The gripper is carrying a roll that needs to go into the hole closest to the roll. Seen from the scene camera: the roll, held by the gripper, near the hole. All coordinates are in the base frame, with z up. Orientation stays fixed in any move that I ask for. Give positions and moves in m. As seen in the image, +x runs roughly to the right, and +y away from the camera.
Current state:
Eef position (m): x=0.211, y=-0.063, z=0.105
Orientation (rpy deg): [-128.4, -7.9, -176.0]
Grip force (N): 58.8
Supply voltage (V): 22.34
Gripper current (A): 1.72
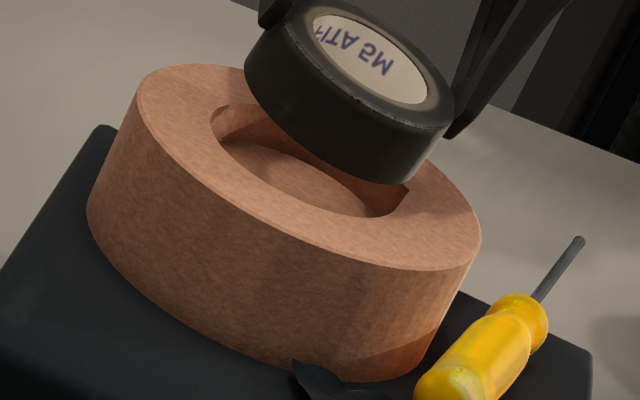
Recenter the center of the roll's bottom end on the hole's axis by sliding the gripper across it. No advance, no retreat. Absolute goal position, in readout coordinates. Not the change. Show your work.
Now at x=0.211, y=-0.063, z=0.105
Move by x=-0.001, y=-0.003, z=0.000
x: 0.211 - 0.001 = 0.210
y: -0.063 - 0.003 = -0.066
z: 0.105 + 0.000 = 0.105
=> x=0.210, y=-0.066, z=0.105

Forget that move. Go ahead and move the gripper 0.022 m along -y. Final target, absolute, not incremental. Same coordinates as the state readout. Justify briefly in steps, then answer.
Now at x=0.211, y=-0.063, z=0.105
Move by x=0.000, y=-0.022, z=0.000
x: 0.211 + 0.000 = 0.211
y: -0.063 - 0.022 = -0.085
z: 0.105 + 0.000 = 0.105
=> x=0.211, y=-0.085, z=0.105

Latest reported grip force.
58.8 N
